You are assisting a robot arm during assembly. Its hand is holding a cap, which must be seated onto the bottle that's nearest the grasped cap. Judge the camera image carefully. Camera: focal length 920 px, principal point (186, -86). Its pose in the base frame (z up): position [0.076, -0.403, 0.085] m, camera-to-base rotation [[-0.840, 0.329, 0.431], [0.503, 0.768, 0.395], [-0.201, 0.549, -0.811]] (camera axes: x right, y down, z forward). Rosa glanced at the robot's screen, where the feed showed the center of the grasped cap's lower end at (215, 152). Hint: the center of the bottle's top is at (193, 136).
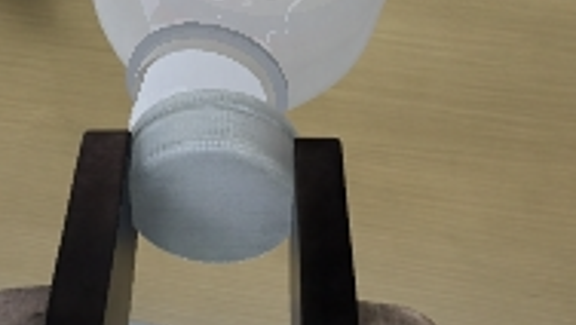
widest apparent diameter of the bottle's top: 132 px
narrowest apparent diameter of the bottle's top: 89 px
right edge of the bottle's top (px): (258, 153)
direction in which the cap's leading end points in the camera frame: [0.07, -0.54, 0.84]
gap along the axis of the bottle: 0.48 cm
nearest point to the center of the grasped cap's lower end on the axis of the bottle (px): (187, 158)
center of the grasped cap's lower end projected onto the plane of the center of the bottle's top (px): (220, 130)
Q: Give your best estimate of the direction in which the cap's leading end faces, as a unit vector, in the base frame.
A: [0.12, -0.05, -0.99]
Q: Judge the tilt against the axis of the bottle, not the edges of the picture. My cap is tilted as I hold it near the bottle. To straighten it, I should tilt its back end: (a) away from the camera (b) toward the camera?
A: a
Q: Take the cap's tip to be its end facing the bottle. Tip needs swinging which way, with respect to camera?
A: Toward the camera.
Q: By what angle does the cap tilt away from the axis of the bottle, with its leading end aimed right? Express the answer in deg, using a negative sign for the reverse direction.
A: -7.3
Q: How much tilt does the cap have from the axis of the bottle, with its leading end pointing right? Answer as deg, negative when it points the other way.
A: -7.3
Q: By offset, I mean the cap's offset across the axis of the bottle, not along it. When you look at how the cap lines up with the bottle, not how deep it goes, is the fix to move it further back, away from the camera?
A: Yes
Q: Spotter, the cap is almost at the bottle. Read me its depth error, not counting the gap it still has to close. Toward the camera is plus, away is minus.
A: +3.1 mm
